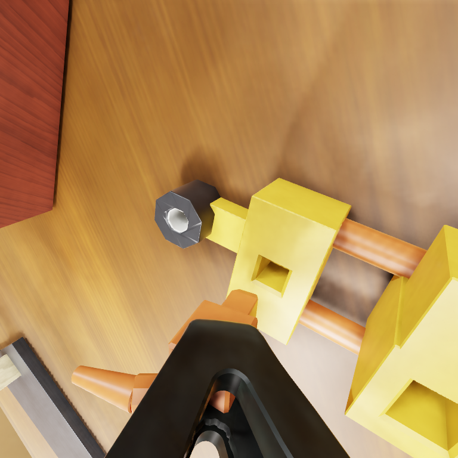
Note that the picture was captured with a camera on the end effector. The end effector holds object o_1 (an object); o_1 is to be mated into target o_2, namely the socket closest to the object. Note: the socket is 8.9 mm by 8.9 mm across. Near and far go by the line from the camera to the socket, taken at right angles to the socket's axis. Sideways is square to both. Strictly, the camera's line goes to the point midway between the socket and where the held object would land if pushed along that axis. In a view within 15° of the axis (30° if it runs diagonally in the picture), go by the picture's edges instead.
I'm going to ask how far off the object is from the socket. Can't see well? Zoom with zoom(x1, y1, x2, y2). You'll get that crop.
zoom(190, 230, 290, 330)
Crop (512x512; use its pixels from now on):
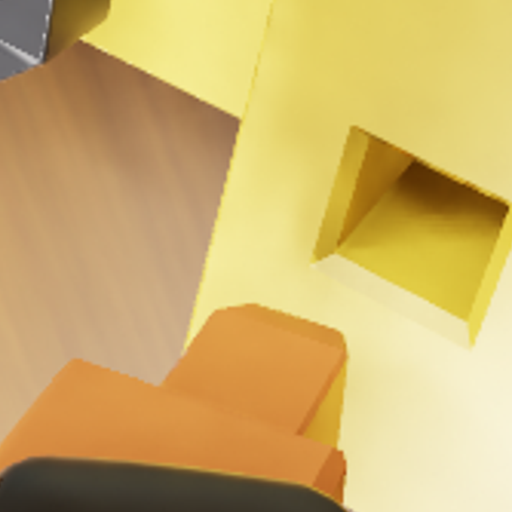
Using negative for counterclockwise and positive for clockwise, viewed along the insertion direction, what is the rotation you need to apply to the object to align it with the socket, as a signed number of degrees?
+9°
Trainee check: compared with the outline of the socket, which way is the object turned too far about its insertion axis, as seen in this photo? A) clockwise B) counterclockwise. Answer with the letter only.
B
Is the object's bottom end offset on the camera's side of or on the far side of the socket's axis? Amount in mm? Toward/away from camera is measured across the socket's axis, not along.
Far side, 7.1 mm
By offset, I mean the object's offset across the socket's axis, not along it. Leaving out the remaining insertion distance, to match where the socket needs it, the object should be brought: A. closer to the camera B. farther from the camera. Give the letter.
A
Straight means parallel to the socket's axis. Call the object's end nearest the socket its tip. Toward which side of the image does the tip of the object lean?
Left
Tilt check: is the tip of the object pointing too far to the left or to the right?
left
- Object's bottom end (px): (294, 353)
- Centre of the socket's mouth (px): (412, 239)
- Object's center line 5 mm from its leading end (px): (261, 407)
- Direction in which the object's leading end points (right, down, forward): [0.41, -0.41, 0.82]
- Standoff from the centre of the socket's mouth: 6.1 mm
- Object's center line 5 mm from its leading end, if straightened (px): (253, 404)
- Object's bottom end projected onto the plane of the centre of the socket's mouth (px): (339, 297)
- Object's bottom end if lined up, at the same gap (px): (368, 294)
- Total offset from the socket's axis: 7.1 mm
